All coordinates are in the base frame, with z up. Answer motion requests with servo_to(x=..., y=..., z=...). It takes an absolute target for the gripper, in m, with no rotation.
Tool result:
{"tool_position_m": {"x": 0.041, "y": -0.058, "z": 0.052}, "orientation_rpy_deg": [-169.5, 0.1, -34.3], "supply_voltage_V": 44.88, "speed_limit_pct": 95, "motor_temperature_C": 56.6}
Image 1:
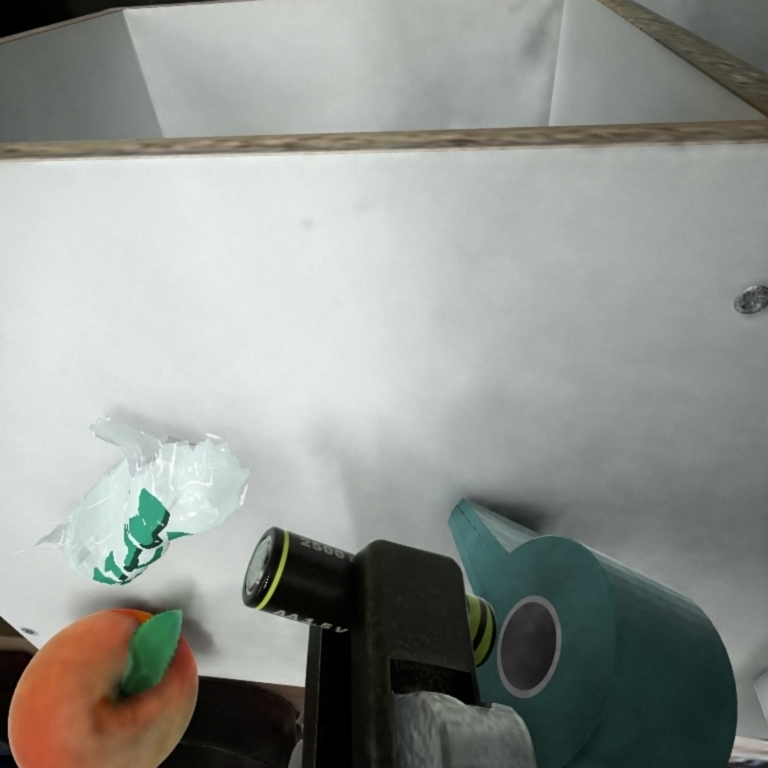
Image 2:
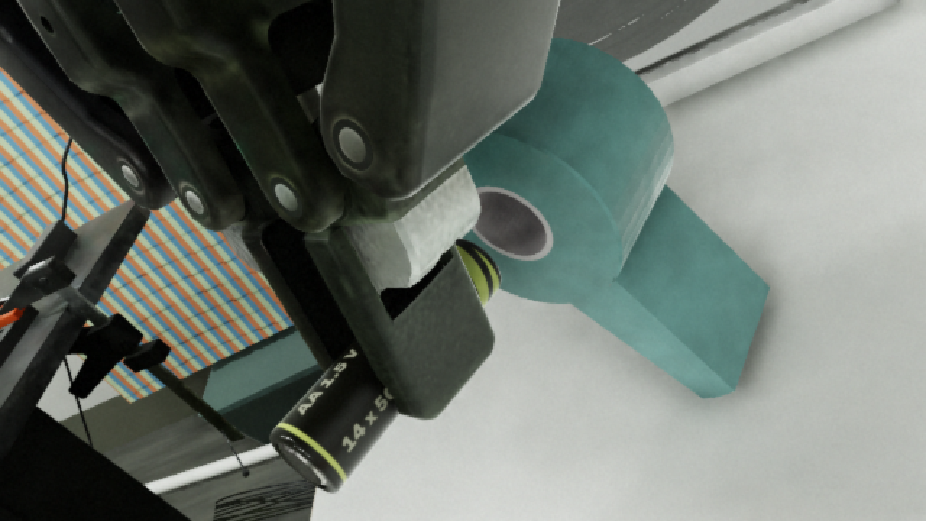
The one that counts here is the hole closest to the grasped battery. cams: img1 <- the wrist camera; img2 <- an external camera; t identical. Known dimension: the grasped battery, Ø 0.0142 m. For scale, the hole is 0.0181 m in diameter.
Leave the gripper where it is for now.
servo_to(x=0.041, y=-0.058, z=0.052)
